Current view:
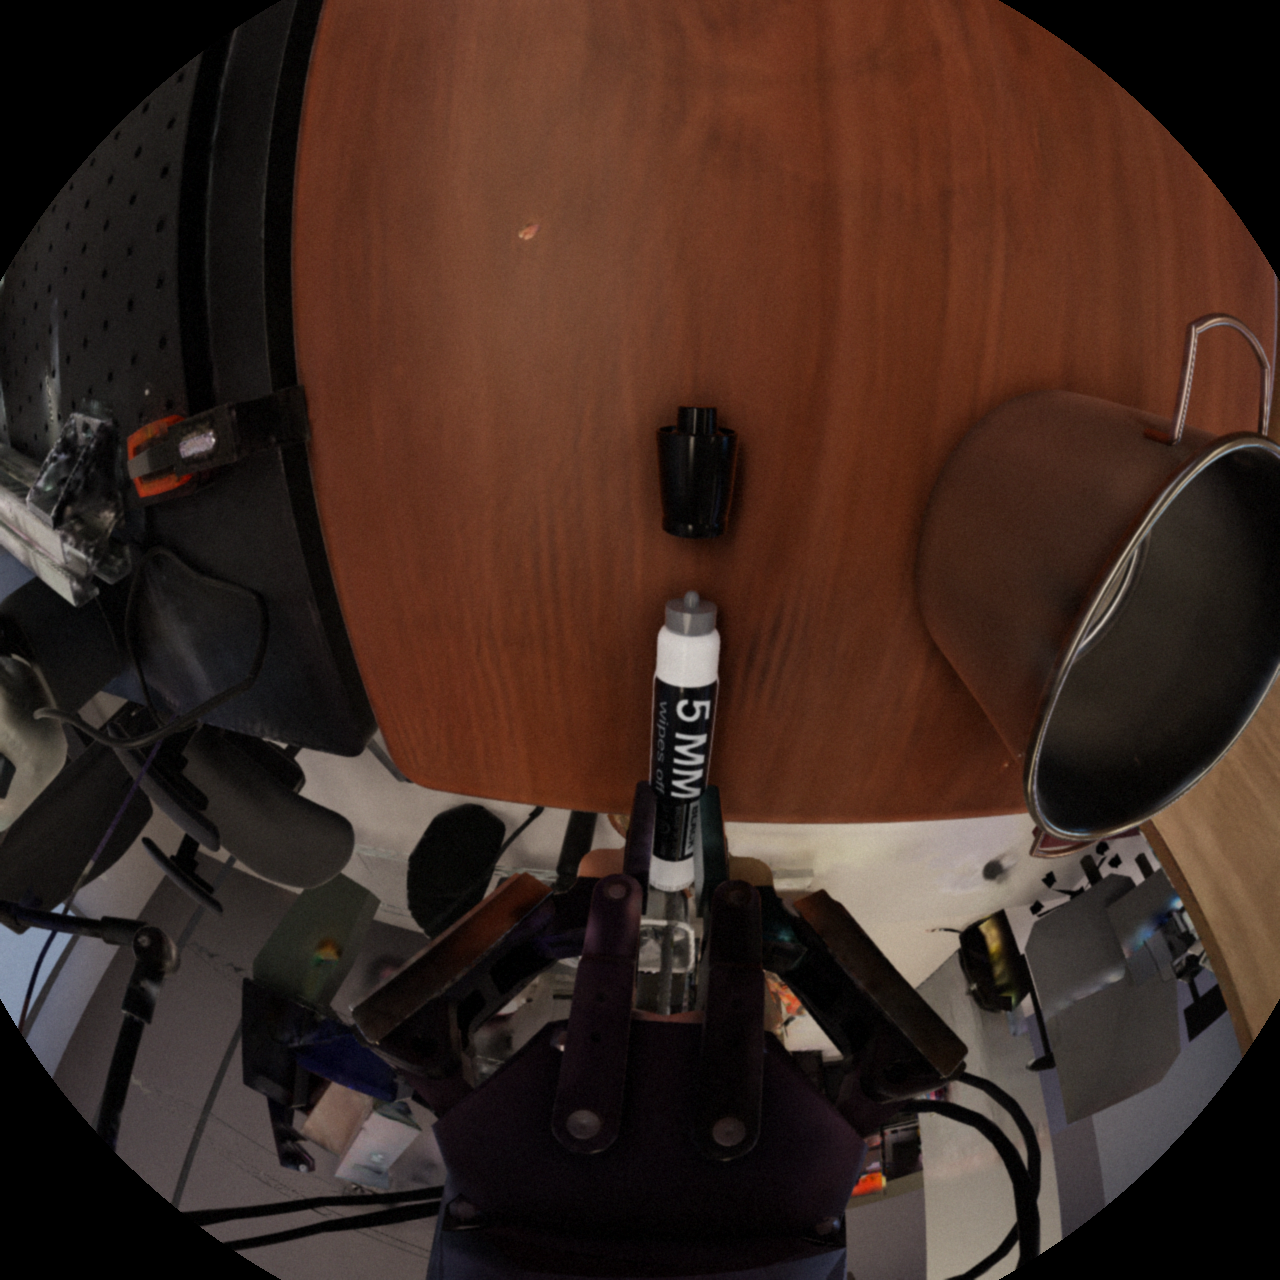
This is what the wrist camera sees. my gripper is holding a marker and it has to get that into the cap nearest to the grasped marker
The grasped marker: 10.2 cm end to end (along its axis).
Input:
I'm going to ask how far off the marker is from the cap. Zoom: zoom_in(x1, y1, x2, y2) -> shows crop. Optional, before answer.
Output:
zoom_in(580, 450, 860, 730)
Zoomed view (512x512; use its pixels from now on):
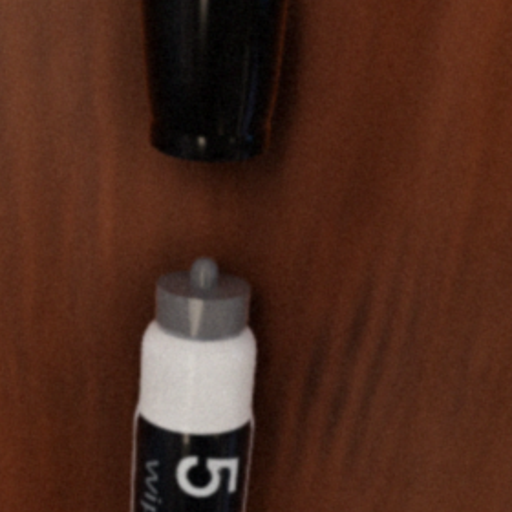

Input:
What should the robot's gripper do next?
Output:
Swing the marker's tail end 9° away from the camera, pivoting on its leading end. Shift the marker 0.002 m toward the camera. Then push it straight in.

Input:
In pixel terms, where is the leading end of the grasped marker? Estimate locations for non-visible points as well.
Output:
(205,257)

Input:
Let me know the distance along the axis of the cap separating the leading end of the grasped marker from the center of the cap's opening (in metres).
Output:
0.017 m

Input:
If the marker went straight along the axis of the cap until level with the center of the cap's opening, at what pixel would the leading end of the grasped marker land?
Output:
(210,137)

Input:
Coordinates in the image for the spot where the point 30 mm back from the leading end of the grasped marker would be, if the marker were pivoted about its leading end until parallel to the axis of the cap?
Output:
(196,433)

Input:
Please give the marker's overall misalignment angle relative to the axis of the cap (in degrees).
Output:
9°
